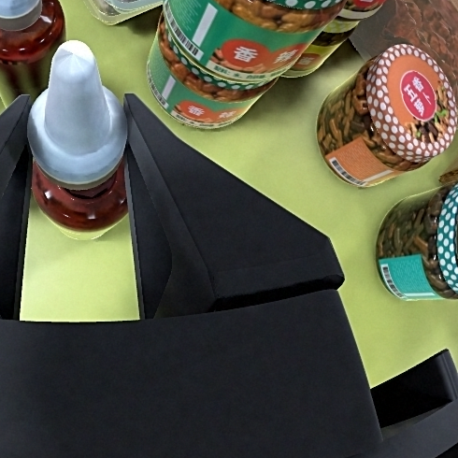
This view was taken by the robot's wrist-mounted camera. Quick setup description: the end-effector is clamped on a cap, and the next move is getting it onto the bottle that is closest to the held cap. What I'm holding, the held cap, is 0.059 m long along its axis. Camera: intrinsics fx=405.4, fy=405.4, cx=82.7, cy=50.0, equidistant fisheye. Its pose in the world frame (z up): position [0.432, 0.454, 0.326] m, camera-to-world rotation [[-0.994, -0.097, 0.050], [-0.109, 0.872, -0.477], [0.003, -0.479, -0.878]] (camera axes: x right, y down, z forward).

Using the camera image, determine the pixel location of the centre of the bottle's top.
(87, 161)

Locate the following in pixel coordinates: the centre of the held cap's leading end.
(78, 146)

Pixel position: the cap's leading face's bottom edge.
(78, 190)

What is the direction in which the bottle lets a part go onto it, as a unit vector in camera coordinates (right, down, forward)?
[0.00, 0.48, 0.88]

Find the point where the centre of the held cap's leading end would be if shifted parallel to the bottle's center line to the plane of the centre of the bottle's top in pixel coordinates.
(78, 165)

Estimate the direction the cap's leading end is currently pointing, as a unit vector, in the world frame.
[0.00, 0.01, -1.00]

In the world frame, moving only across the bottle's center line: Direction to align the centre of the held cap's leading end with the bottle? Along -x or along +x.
-x

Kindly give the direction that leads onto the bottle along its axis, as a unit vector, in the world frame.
[0.00, 0.00, -1.00]

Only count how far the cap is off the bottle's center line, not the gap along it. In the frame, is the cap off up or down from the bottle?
down

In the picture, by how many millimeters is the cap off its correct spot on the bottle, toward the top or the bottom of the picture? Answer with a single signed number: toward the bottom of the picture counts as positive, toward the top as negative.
+2 mm

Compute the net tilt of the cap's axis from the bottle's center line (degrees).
0 degrees
